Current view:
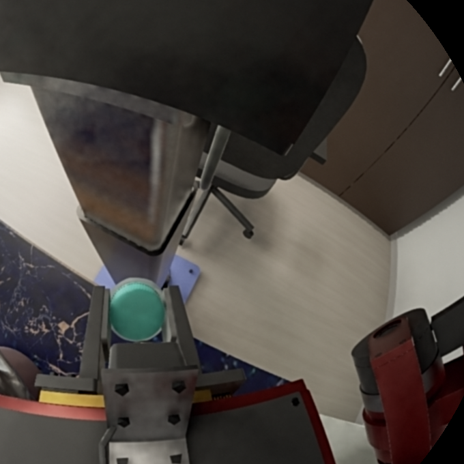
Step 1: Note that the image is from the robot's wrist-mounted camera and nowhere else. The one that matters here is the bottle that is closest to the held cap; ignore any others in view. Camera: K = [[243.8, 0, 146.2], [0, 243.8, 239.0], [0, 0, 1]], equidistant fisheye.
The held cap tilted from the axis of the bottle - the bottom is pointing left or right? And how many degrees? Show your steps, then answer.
Bottom at (136, 308)
10 mm back along its center line: (136, 312)
If it were straight, that would be at (135, 306)
The difference has a component of 1.3 px right
At about 1.68 px/mm, that's 1.3 / 1.68 = 0.8 mm
Its top leans asin(0.8 / 10) = 5° that way, so its bottom points left
Answer: left, 5°
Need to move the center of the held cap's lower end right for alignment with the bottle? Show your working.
Bottom at (136, 308), bottle at (133, 302)
Gap along the axis ≈ 28.0 mm
Pushed straight on, it lands at (137, 311)
Its miss has a component of 3.6 px right
Scale that way ≈ 1.33 px/mm
Offset = 3.6 / 1.33 = 2.7 mm
Answer: no
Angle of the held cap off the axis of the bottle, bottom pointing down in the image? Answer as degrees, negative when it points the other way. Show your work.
Bottom at (136, 308)
10 mm back along its center line: (136, 312)
If it were straight, that would be at (135, 306)
The difference has a component of 6.0 px down in the image
At about 1.65 px/mm, that's 6.0 / 1.65 = 3.6 mm
Its top leans asin(3.6 / 10) = 21° that way, so its bottom points up in the image
Answer: -21
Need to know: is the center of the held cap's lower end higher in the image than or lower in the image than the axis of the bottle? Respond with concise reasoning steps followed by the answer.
Bottom at (136, 308), bottle at (133, 302)
Gap along the axis ≈ 28.0 mm
Pushed straight on, it lands at (137, 311)
Its miss has a component of 9.7 px down in the image
Scale that way ≈ 1.31 px/mm
Offset = 9.7 / 1.31 = 7.4 mm
Answer: lower
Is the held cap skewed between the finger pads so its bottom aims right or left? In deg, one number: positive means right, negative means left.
0
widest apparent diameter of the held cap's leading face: 52 px
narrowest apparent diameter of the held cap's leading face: 49 px
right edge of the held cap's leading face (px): (162, 307)
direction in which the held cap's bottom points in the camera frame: [-0.09, 0.01, 1.00]
